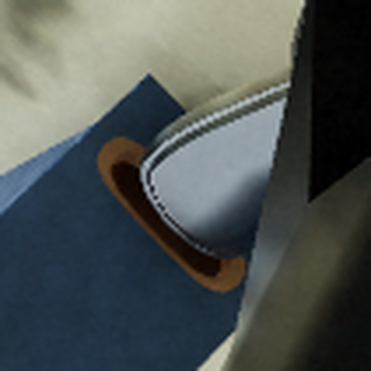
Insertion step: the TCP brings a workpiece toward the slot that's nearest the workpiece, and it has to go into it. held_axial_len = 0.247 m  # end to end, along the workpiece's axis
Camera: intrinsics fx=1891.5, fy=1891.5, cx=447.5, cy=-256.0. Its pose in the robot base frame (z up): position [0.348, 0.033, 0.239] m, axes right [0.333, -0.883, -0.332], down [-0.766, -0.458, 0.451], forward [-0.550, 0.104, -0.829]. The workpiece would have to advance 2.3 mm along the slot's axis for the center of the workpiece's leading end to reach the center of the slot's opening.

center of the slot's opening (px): [171, 214]
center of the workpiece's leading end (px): [173, 216]
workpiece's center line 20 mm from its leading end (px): [230, 176]
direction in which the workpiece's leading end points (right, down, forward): [-0.54, 0.48, 0.69]
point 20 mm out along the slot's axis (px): [187, 199]
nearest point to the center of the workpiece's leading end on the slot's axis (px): [173, 212]
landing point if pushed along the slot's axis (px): [171, 218]
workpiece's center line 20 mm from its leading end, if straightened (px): [188, 202]

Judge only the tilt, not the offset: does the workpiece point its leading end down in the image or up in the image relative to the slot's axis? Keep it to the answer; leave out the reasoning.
down

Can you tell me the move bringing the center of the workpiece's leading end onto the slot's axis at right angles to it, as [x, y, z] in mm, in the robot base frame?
[0.4, 0.3, -0.5]

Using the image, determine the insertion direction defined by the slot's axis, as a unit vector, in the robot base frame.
[-0.84, 0.16, -0.52]

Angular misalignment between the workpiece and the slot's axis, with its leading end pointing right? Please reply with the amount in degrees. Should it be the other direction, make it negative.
-19

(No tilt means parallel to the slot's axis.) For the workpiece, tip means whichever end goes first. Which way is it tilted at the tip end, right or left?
left

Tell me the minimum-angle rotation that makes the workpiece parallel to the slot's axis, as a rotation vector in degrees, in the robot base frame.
[-8, -19, 7]
